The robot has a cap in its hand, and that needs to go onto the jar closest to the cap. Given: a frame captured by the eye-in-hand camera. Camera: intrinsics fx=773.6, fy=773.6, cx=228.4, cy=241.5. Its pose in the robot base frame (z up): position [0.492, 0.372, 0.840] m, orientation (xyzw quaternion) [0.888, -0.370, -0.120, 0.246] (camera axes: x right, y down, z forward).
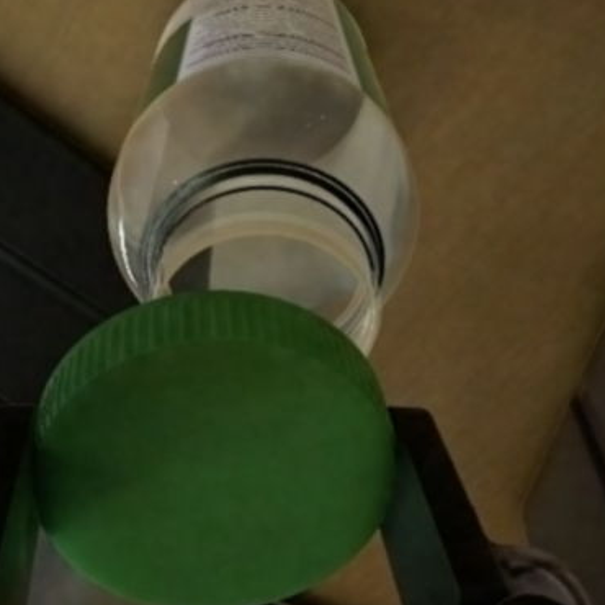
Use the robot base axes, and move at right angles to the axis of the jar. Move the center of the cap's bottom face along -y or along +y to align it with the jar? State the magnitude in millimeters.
8 mm -y
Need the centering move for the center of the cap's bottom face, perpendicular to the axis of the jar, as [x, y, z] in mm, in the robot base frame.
[4.8, -7.7, 0.0]
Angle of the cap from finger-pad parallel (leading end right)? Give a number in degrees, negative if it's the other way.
-0.3
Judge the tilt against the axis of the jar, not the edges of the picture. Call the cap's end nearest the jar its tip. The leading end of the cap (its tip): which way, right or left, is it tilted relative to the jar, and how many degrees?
Left, 5.1°
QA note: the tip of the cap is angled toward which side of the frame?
Left
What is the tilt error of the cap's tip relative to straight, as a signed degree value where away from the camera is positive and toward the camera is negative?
+4.5°
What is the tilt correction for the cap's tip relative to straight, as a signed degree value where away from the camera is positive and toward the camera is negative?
-4.5°
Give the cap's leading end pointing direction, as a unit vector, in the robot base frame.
[-0.12, 0.01, -0.99]
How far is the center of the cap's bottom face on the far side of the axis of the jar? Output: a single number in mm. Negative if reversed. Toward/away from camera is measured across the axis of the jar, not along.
-2
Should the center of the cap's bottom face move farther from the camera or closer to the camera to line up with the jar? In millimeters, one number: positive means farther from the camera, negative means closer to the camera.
2
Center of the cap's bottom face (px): (213, 439)
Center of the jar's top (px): (263, 326)
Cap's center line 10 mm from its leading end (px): (215, 482)
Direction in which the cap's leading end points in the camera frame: [-0.06, -0.46, 0.89]
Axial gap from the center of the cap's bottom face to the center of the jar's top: 34 mm
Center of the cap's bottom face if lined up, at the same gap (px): (265, 449)
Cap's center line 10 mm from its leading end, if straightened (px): (210, 486)
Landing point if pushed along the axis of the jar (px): (221, 318)
